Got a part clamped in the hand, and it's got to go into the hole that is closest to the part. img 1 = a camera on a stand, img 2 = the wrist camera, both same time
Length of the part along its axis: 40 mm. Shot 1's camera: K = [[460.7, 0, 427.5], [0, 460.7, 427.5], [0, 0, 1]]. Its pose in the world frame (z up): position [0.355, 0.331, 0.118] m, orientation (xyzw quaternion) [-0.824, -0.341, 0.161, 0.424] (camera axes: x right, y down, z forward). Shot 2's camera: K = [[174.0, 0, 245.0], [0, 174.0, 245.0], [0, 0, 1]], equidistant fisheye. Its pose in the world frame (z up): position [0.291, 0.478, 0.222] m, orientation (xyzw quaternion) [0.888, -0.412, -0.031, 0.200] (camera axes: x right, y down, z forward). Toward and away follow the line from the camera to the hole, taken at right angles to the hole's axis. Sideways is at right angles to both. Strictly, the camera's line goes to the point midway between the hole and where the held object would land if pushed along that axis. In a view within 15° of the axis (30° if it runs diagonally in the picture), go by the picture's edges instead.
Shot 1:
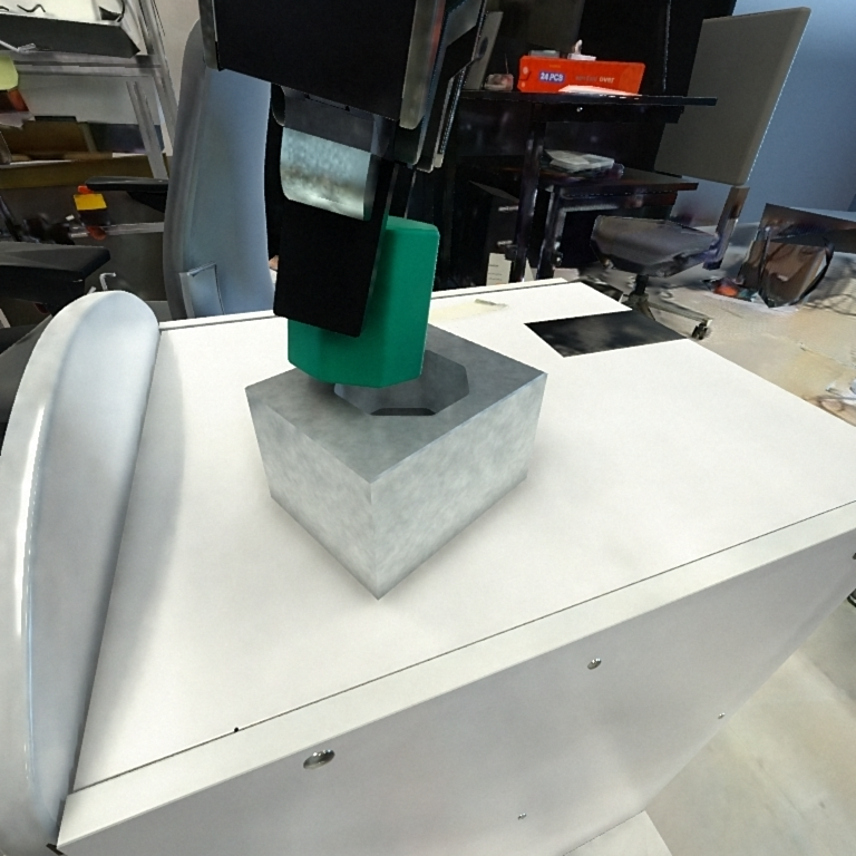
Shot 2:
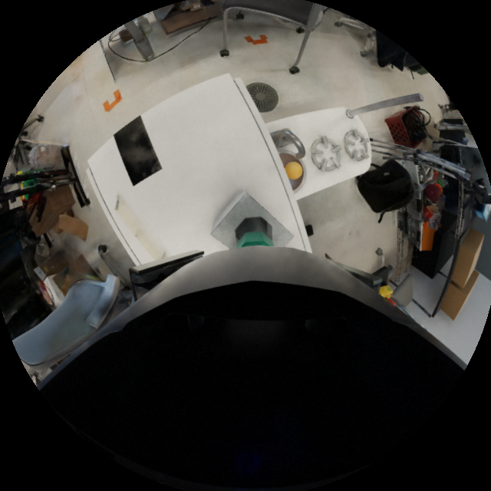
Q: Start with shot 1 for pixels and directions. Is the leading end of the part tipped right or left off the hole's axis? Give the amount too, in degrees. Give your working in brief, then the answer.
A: Leading end at (356, 362)
10 mm back along its center line: (359, 330)
If it were straight, that would be at (354, 331)
The difference has a component of 4.2 px right
At about 3.45 px/mm, that's 4.2 / 3.45 = 1.2 mm
Its rear end leans asin(1.2 / 10) = 7° that way, so its leading end points left
=> left, 7 degrees
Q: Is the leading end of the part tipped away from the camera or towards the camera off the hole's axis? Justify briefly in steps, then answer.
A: Leading end at (356, 362)
10 mm back along its center line: (359, 330)
If it were straight, that would be at (354, 331)
The difference has a component of 1.8 px away from the camera
At about 1.43 px/mm, that's 1.8 / 1.43 = 1.3 mm
Its rear end leans asin(1.3 / 10) = 7° that way, so its leading end points towards the camera
=> towards
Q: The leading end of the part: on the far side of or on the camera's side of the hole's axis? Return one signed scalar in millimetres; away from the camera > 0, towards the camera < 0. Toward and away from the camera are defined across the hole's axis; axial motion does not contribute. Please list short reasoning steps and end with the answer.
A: Shot 1: leading end at (356, 362), hole at (402, 378)
Shot 2: leading end at (254, 248), hole at (254, 235)
Let g be the gap along the axis, d the offset away from shot 1's camera, and s the offset to the right in shot 1
s ≈ -13.6 mm
In shot 1 it looks 5.1 mm out along the axis: 0.87 g + 0.5 d + 0.03 s = 5.1
In shot 2 it looks -5.6 mm across the axis (right is positive): -0.96 d + 0.28 s = -5.6
Solving: g = 5.3 mm, d = 1.9 mm
=> 1.9
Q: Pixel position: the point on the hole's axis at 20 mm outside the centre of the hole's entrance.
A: (401, 317)
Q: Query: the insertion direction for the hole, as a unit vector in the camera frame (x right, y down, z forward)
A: [-0.02, 0.81, 0.59]
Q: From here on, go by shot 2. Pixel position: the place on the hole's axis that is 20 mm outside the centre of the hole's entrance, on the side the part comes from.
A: (257, 242)
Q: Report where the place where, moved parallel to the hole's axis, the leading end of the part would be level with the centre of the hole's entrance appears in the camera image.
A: (254, 247)
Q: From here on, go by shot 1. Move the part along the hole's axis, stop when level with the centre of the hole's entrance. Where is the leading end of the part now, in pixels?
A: (358, 377)
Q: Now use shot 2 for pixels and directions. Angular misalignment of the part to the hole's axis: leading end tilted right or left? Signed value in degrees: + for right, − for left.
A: 5
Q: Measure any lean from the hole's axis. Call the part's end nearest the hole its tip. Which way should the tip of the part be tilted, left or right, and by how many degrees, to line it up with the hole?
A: Left, 5 degrees
